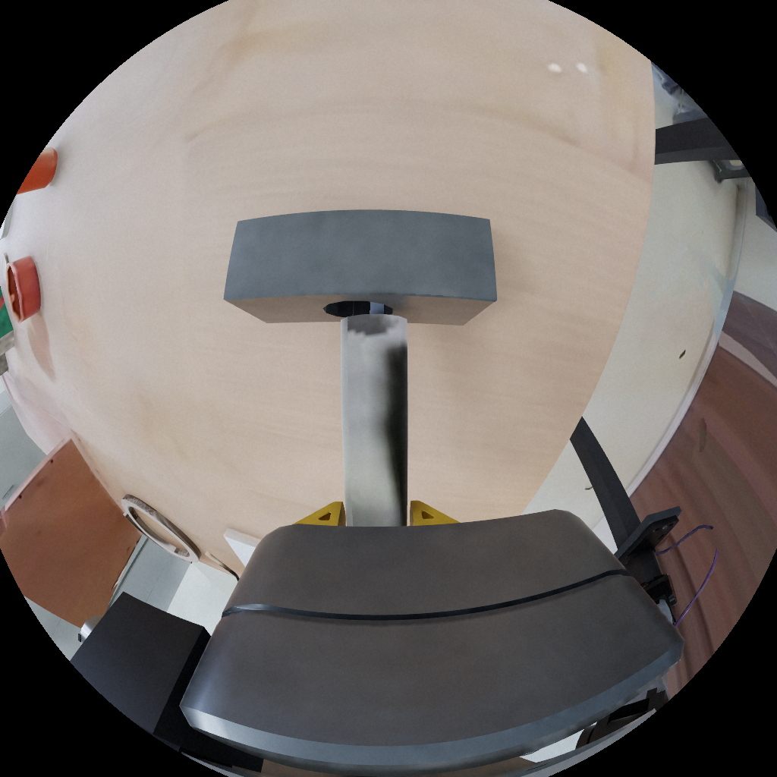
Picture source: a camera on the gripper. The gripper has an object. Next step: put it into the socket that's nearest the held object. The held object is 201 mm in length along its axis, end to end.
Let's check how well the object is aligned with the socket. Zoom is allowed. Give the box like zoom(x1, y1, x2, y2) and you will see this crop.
zoom(200, 230, 520, 550)
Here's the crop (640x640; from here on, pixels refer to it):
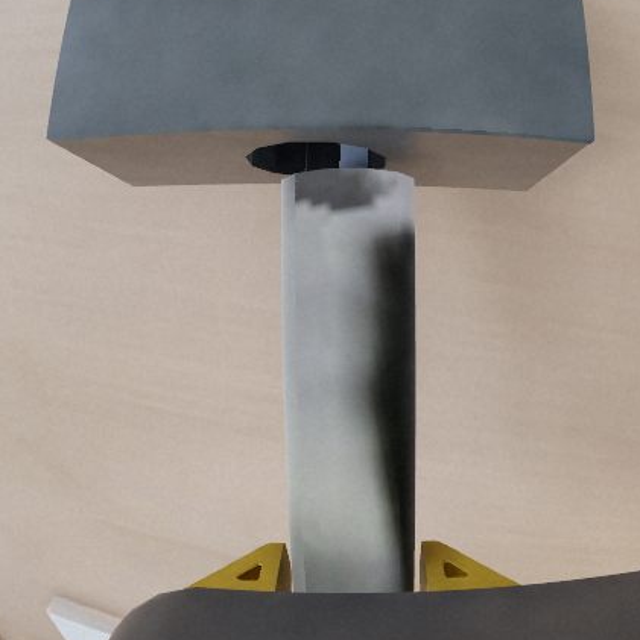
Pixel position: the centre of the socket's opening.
(316, 161)
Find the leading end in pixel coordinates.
(348, 180)
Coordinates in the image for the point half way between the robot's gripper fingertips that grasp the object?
(354, 550)
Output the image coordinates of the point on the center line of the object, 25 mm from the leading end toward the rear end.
(346, 304)
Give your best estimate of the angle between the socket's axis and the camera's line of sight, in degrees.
75
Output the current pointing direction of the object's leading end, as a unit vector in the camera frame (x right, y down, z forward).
[0.01, -1.00, -0.04]
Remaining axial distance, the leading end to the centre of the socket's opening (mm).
4 mm
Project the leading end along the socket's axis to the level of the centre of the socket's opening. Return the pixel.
(348, 161)
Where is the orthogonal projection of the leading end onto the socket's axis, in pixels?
(315, 180)
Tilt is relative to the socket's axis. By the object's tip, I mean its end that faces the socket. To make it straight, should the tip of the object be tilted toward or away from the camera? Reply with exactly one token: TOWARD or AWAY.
AWAY
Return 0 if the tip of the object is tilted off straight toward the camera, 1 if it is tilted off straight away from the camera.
0
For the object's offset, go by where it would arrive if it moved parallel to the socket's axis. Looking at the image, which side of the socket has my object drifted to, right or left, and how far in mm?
Right, 7 mm
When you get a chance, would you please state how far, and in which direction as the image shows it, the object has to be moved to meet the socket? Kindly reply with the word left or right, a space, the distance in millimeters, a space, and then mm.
left 7 mm
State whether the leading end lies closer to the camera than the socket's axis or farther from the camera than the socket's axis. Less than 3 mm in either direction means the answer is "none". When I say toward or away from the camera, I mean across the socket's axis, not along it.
none
